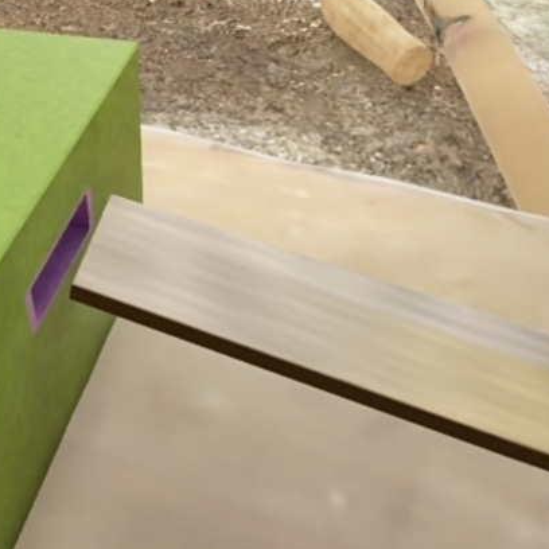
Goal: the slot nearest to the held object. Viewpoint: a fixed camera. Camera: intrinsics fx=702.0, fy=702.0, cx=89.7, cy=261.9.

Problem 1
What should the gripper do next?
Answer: Swing the held object's tail end 8 degrees toward the top of the picture and 11 degrees to the near side, pivoting on its leading end. Roll it 5 degrees clockwise, as seen from its tail end. Move the held object 2.9 mm toward the bottom of the picture and 2.8 mm to the far side. Then guide it straight in.

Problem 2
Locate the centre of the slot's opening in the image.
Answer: (62, 256)

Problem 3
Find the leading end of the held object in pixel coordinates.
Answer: (90, 244)

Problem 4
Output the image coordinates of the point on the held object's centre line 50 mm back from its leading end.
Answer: (380, 342)

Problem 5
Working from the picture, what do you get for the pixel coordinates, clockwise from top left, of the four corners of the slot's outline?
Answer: (86, 193), (89, 228), (37, 325), (30, 289)

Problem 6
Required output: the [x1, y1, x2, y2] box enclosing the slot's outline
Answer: [30, 193, 89, 325]

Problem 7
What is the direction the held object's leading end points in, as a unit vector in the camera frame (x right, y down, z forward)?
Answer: [-0.94, -0.32, 0.10]

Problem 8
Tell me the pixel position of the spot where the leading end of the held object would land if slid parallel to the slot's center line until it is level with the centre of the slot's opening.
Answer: (60, 238)

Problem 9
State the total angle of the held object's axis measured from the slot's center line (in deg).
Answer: 14 degrees
